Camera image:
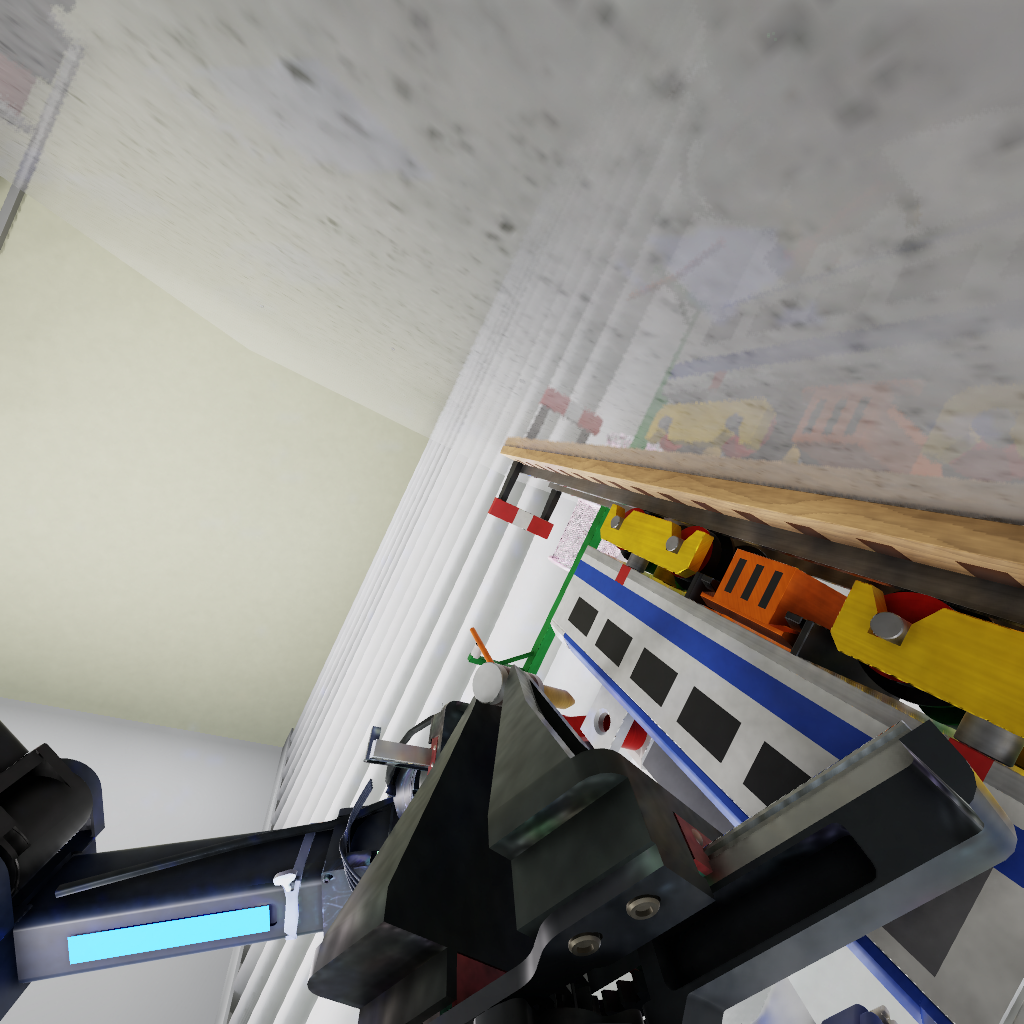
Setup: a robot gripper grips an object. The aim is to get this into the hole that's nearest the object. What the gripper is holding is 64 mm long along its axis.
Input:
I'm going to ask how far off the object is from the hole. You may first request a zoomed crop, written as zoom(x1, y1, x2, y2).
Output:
zoom(510, 650, 640, 780)
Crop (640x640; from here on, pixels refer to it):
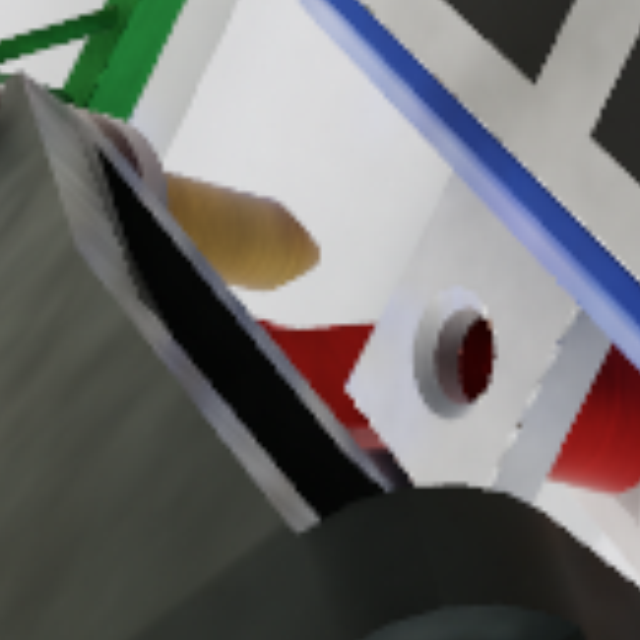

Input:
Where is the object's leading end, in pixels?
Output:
(305, 253)

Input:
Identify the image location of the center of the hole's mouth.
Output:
(453, 353)

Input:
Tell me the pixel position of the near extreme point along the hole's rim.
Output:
(490, 365)

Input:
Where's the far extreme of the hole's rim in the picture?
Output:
(418, 342)

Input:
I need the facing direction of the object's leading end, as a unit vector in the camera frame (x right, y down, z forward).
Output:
[0.58, 0.42, 0.70]

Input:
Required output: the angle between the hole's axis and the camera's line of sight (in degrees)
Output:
48 degrees

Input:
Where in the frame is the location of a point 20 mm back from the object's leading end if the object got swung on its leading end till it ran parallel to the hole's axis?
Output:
(132, 201)

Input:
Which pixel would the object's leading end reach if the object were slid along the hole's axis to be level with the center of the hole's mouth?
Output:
(449, 298)

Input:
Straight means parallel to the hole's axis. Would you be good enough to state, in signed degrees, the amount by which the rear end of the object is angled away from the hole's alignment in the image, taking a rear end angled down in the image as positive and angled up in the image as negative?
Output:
+2°

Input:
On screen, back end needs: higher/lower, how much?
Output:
Higher, 2°

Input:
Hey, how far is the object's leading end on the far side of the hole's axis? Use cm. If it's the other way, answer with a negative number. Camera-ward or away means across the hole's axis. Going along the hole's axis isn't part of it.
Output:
+0.19

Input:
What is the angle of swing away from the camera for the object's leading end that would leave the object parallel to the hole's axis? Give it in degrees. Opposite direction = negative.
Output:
-23

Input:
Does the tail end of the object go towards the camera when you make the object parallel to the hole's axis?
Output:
no
